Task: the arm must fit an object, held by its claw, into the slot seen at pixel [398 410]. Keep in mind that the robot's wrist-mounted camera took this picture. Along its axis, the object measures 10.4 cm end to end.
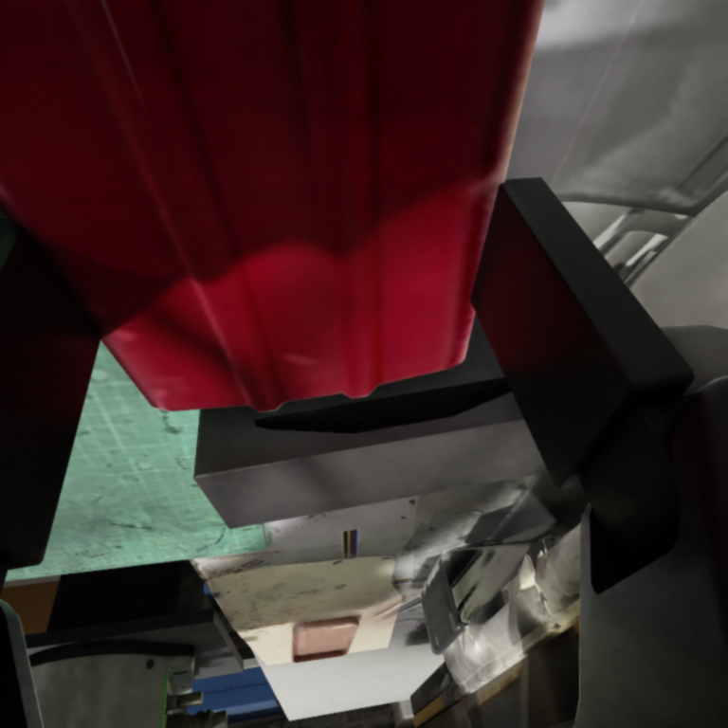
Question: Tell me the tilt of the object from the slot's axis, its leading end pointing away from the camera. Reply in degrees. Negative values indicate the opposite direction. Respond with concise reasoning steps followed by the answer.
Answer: If it were straight, the object would be seen about 39° from end-on
It's seen about 33° from end-on
Its tail end leans 39 - 33 = 6° nearer to the camera, so its leading end points further from the camera
Answer: 6
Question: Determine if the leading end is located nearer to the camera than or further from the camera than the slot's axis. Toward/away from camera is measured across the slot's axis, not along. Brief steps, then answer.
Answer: Leading end at (313,394), slot at (398,410)
Gap along the axis ≈ 12.4 mm
Pushed straight in, it lands at (322,428)
Its miss has a component of 7.7 px nearer to the camera
Scale that way ≈ 3.73 px/mm
Offset = 7.7 / 3.73 = 2.1 mm
Answer: nearer
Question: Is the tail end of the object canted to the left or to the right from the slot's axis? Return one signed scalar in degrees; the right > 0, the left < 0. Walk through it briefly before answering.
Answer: Leading end at (313,394)
50 mm back along its center line: (260,161)
If it were straight, that would be at (250,142)
The difference has a component of 11.2 px to the right
At about 8.48 px/mm, that's 11.2 / 8.48 = 1.3 mm
Its tail end leans asin(1.3 / 50) = 1° that way, so its leading end points to the left
Answer: 1
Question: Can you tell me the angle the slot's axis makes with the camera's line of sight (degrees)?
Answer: 36°
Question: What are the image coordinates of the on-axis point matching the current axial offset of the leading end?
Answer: (397,374)
